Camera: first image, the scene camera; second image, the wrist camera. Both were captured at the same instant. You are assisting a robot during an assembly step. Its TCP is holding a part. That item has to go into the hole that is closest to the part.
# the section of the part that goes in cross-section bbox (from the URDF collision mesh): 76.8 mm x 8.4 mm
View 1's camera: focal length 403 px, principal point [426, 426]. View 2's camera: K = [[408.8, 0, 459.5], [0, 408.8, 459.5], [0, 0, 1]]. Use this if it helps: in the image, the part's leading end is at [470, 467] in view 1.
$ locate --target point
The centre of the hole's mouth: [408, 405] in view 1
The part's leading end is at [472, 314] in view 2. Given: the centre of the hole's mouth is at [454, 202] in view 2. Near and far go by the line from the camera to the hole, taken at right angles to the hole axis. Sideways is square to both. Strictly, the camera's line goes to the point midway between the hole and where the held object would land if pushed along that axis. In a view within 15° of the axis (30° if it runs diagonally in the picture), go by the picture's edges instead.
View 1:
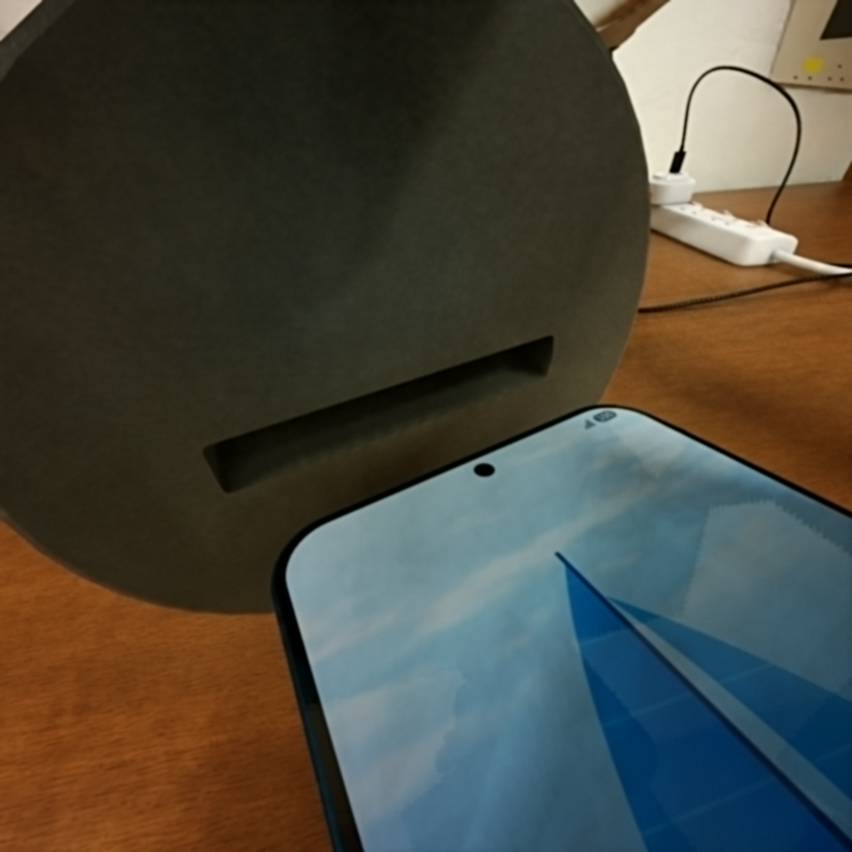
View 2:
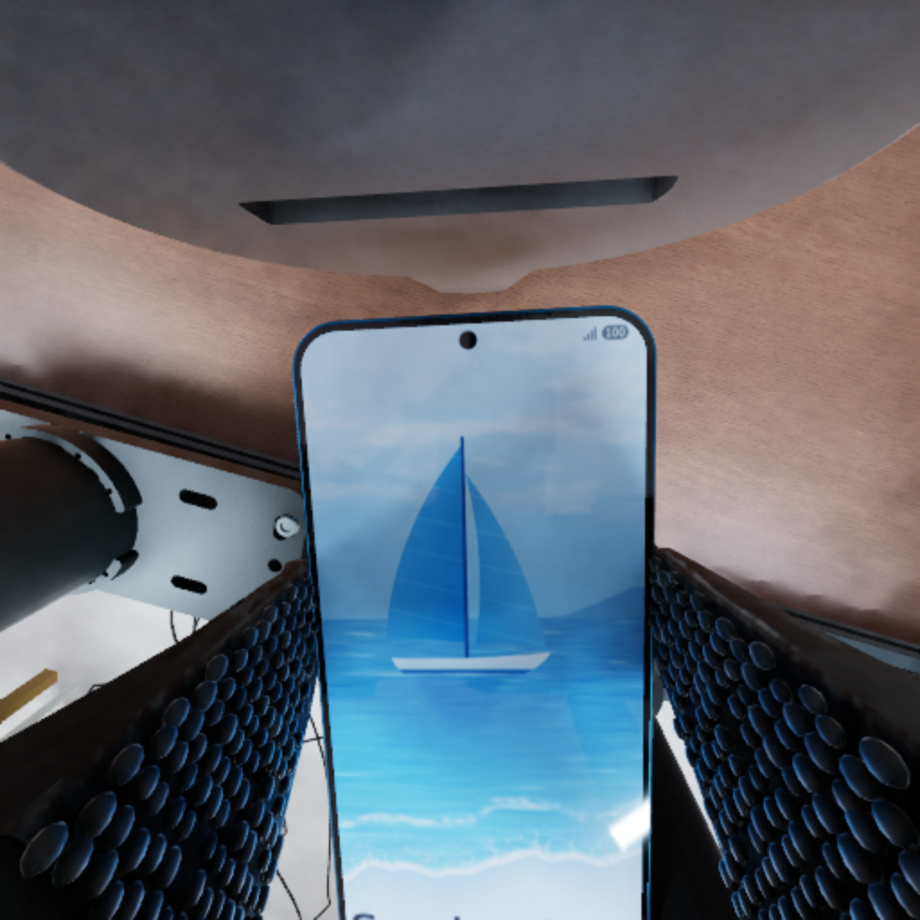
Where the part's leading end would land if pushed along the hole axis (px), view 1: [421, 410]
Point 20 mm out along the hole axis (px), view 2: [457, 311]
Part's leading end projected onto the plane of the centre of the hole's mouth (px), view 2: [470, 207]
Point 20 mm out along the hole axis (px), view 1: [455, 461]
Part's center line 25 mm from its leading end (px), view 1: [564, 560]
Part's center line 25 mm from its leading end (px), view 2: [475, 432]
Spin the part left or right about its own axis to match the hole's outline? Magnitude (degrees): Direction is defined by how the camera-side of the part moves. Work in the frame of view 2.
1° left
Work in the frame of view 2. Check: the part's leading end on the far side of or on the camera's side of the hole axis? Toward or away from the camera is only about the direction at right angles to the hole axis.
Far side
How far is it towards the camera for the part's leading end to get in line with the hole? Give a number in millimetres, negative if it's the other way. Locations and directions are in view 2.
2.5
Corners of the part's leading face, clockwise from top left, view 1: [301, 518], [595, 399], [590, 431], [313, 552]
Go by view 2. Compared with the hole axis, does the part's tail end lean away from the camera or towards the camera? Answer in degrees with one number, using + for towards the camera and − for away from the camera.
7
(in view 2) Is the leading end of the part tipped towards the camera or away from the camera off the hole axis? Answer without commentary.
Away
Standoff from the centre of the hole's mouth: 20.4 mm
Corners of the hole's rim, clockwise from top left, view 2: [235, 202], [685, 174], [656, 202], [270, 225]
